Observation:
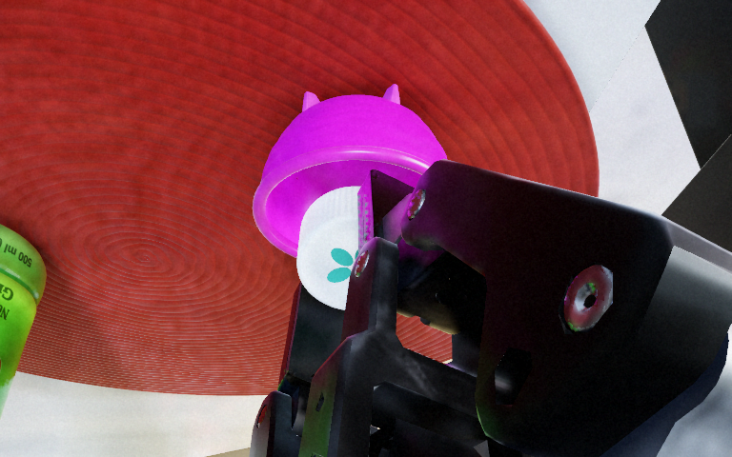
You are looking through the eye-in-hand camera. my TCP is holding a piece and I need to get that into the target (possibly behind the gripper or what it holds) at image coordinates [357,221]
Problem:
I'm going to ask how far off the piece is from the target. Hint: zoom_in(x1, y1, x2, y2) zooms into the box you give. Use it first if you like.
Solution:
zoom_in(210, 30, 610, 430)
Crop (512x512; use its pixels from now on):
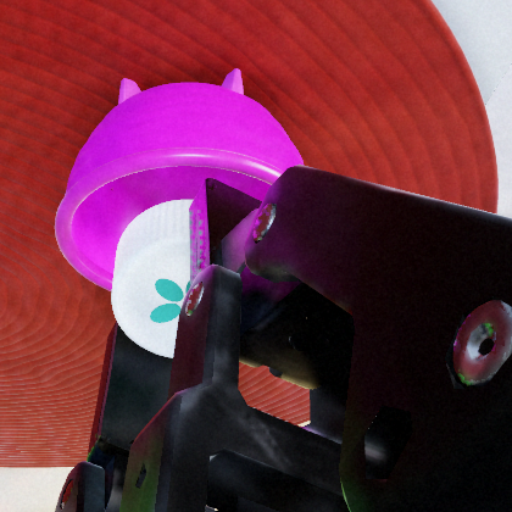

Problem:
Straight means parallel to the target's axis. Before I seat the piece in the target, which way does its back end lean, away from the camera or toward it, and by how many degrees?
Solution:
Toward the camera, by 24.0 degrees.

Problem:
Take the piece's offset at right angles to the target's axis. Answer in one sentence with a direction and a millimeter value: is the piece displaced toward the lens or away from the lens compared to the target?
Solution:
It is displaced 6.3 mm toward the lens.

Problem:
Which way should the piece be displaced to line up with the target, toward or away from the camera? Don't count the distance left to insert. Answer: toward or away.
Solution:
away
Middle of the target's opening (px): (188, 244)
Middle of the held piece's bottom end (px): (186, 259)
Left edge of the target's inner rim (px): (68, 242)
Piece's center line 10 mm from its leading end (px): (186, 286)
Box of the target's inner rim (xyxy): [67, 168, 309, 302]
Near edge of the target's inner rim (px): (190, 167)
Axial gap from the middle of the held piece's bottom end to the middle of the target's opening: 8.0 mm
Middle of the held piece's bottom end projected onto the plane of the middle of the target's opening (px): (187, 228)
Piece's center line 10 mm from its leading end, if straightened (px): (185, 300)
